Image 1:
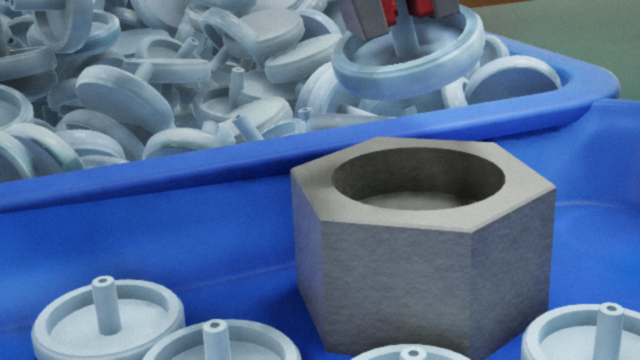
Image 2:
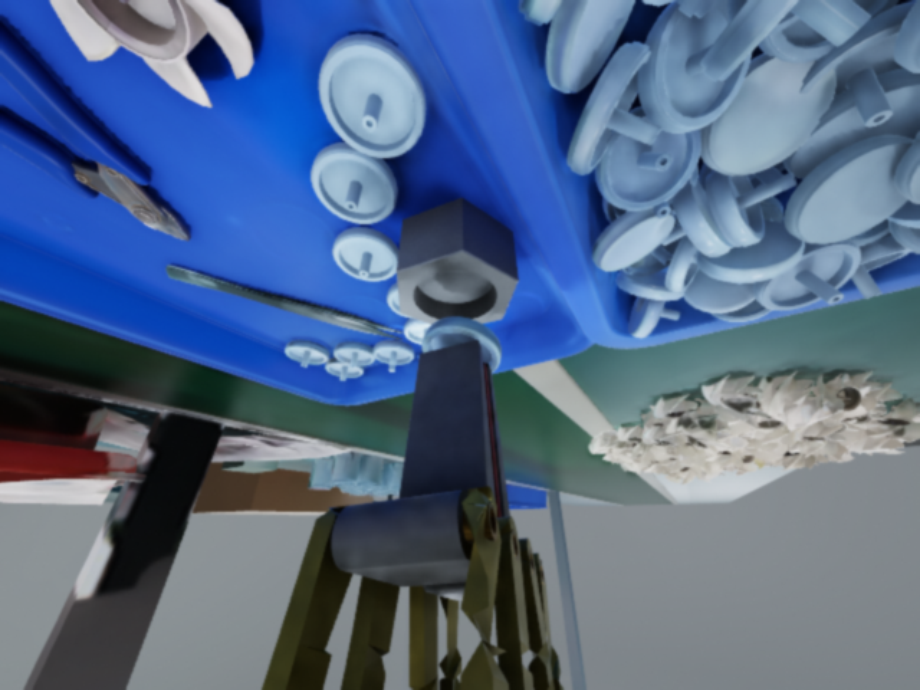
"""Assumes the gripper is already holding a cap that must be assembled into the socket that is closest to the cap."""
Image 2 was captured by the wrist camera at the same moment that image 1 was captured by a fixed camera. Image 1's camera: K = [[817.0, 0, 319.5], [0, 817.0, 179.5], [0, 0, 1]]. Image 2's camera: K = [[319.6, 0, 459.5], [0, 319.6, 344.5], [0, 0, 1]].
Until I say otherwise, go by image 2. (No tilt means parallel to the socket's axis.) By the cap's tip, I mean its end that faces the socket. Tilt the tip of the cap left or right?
Left

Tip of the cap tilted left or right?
Right

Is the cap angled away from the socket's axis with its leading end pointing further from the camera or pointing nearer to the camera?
further

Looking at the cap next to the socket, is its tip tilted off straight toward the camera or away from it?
Its tip is tilted off away from the camera.

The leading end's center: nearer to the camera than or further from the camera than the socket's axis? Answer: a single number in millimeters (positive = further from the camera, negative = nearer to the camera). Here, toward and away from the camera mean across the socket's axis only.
-1.5

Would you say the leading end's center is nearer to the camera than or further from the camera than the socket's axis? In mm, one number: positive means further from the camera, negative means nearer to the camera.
-1.5

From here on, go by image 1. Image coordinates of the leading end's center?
[410, 63]

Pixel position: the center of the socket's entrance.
[417, 175]

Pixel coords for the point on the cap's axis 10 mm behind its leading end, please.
[400, 20]

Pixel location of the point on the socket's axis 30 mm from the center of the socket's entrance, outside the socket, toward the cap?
[417, 39]

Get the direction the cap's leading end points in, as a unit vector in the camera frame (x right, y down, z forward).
[0.28, 0.81, 0.52]

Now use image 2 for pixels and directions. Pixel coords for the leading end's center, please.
[463, 343]

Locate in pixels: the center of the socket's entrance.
[455, 298]

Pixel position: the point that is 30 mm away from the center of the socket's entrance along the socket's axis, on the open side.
[455, 358]

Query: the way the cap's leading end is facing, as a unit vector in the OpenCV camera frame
[0.22, -0.74, 0.64]

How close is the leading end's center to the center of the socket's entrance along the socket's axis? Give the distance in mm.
24.1 mm

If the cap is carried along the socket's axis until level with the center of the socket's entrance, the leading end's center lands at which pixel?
[462, 296]

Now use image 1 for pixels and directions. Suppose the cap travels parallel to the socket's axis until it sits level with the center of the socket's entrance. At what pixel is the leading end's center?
[411, 170]

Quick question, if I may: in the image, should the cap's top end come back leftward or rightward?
It should come back 13° rightward.

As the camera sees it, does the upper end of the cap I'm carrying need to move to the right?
Yes

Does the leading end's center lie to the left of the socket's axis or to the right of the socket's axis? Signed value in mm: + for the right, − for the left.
-1.3
